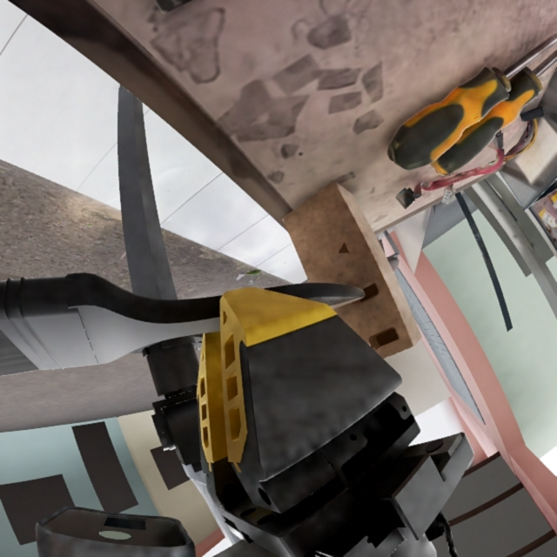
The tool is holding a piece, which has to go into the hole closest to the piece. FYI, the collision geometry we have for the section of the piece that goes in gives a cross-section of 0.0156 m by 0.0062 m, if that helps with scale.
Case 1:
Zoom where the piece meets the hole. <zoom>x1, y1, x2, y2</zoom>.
<zoom>300, 230, 400, 330</zoom>
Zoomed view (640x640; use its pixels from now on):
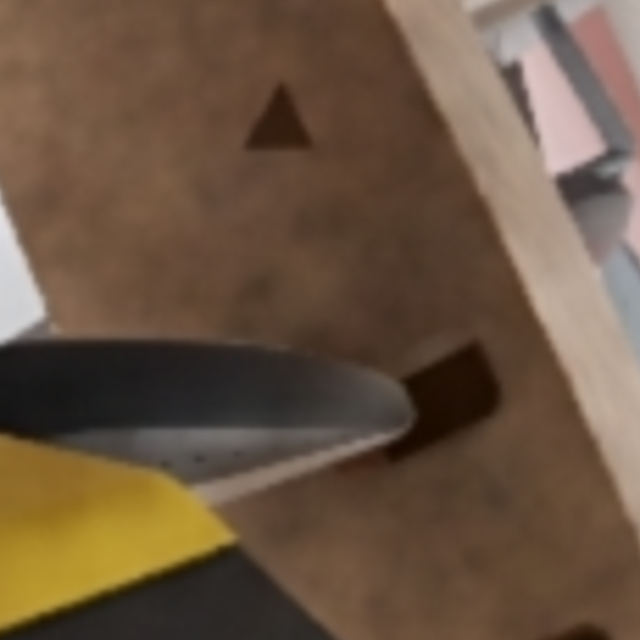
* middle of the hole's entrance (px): (407, 404)
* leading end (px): (400, 405)
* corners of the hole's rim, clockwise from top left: (308, 401), (469, 317), (510, 406), (345, 488)
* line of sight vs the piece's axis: 40°
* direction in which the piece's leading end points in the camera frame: [0.83, -0.07, 0.55]
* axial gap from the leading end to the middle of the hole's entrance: 2.3 mm
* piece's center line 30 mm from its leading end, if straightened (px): (277, 411)
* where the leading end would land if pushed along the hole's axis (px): (407, 405)
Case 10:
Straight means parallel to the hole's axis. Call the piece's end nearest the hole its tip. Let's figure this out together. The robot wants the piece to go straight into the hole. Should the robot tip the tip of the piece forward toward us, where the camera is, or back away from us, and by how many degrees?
Back away from us, 20 degrees.
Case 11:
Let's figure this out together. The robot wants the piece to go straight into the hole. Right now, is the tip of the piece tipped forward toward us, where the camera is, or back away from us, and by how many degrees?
Forward toward us, 20 degrees.
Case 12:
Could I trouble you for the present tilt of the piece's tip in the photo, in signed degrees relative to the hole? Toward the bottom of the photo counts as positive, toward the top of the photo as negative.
-4°
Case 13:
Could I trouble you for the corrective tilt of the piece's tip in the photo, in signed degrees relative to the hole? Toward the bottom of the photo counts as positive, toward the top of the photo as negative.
+4°
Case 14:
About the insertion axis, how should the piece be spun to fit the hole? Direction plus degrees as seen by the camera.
CW 6°
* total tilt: 21°
